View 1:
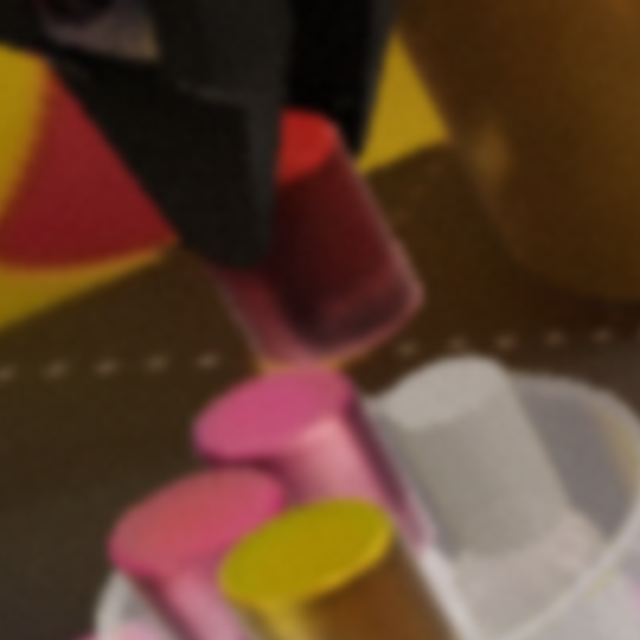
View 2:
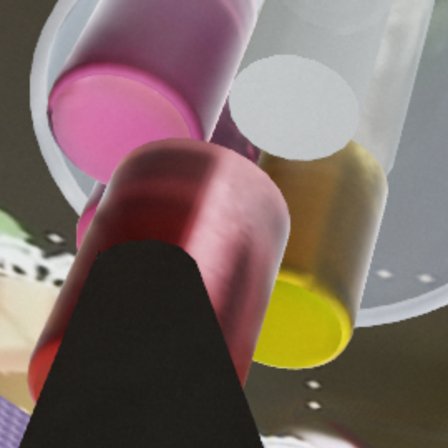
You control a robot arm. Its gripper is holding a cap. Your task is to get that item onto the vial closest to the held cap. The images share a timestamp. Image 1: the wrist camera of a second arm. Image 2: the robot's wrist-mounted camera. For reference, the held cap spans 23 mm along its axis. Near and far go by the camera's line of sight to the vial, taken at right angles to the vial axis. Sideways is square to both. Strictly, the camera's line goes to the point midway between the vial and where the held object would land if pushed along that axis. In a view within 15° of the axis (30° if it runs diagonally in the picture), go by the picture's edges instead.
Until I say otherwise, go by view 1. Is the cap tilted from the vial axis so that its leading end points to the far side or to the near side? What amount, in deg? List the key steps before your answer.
Leading end at (338, 317)
10 mm back along its center line: (300, 248)
If it were straight, that would be at (299, 248)
The difference has a component of 0.2 px to the near side
At about 4.61 px/mm, that's 0.2 / 4.61 = 0.0 mm
Its rear end leans asin(0.0 / 10) = 0° that way
Answer: 0°
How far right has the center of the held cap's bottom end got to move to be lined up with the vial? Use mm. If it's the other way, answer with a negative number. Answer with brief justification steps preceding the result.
Leading end at (338, 317), vial at (444, 391)
Gap along the axis ≈ 13.1 mm
Pushed straight on, it lands at (386, 404)
Its miss has a component of 58.1 px left
Scale that way ≈ 10.03 px/mm
Offset = 58.1 / 10.03 = 5.8 mm
Answer: 5.8
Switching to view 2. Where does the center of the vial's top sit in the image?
(293, 109)
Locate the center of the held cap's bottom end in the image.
(198, 209)
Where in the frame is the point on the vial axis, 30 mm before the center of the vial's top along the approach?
(212, 348)
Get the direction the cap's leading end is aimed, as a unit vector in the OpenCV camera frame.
[0.30, -0.73, 0.62]
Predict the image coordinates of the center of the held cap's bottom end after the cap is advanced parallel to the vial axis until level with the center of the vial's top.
(233, 118)
